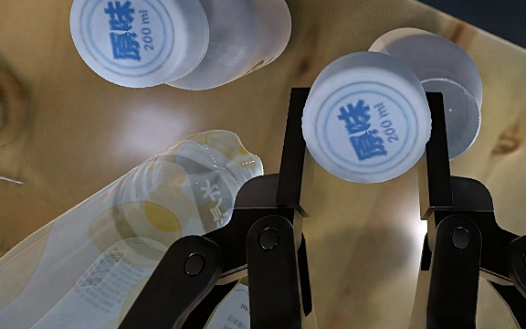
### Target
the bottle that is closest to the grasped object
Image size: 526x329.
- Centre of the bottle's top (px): [435, 121]
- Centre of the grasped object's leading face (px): [367, 107]
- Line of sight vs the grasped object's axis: 23 deg
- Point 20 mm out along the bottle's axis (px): [446, 139]
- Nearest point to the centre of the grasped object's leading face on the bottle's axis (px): [438, 126]
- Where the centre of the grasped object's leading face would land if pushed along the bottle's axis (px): [367, 103]

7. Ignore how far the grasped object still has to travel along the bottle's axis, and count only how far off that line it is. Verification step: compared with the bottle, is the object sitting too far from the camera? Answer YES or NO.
NO

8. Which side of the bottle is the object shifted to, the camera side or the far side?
The camera side, 13.6 mm.

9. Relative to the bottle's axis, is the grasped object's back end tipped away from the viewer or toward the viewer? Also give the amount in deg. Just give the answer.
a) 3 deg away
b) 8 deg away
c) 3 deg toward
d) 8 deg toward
b

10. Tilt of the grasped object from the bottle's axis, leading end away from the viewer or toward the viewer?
Toward
